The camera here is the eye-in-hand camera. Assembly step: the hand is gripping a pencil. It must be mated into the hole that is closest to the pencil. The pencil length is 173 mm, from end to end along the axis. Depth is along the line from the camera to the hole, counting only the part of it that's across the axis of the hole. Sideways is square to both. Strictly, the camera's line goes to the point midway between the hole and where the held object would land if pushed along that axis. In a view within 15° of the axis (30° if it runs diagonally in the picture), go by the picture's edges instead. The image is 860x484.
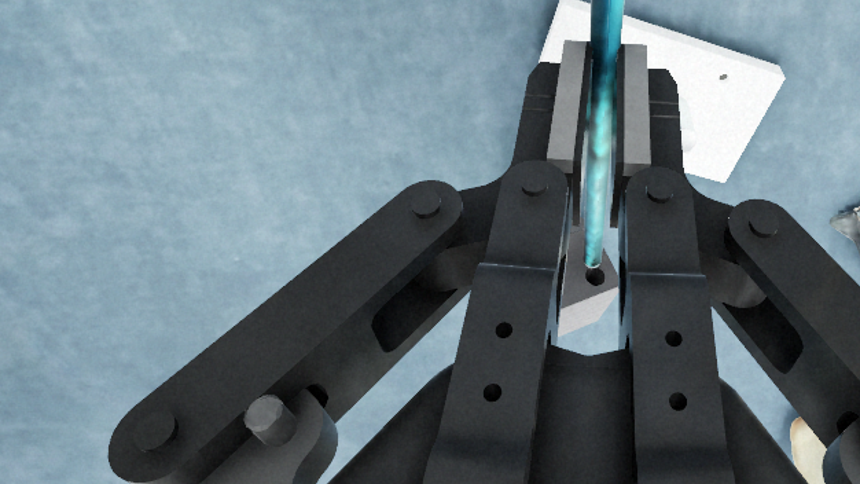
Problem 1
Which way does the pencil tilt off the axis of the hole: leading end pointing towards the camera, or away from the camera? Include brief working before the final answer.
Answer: Leading end at (592, 260)
50 mm back along its center line: (595, 199)
If it were straight, that would be at (634, 191)
The difference has a component of 23.7 px towards the camera
At about 2.51 px/mm, that's 23.7 / 2.51 = 9.4 mm
Its rear end leans asin(9.4 / 50) = 11° that way, so its leading end points away from the camera
Answer: away
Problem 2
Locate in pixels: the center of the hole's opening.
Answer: (595, 276)
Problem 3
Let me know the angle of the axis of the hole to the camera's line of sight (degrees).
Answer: 30 degrees
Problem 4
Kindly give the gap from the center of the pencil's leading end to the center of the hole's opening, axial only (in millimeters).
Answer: 7.1 mm
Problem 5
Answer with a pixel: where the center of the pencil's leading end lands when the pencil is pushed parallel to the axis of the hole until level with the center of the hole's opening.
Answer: (587, 269)
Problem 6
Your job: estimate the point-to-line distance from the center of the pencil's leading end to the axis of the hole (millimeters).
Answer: 4.1 mm
